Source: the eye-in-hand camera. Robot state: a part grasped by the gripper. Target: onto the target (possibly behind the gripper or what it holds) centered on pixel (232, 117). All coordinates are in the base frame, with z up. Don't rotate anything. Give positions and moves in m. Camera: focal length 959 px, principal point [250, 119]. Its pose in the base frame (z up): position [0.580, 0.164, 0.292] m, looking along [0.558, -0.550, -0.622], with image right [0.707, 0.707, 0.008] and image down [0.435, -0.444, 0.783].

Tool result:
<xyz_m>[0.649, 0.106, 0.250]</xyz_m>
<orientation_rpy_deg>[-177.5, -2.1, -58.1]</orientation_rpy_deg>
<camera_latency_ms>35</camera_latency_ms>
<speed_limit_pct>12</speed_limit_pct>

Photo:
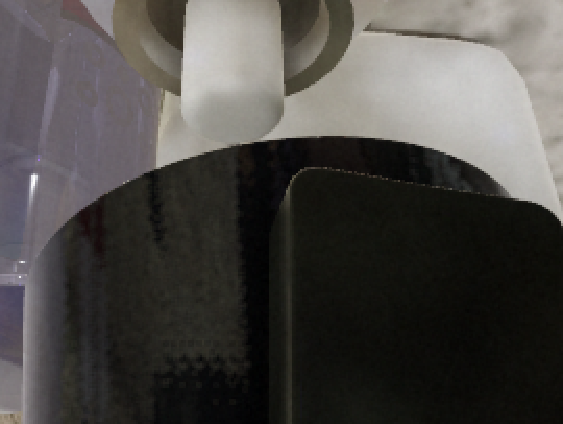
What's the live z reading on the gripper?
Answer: 0.250 m
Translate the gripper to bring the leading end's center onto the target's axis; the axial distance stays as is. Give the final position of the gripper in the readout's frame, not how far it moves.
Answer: [0.643, 0.105, 0.250]
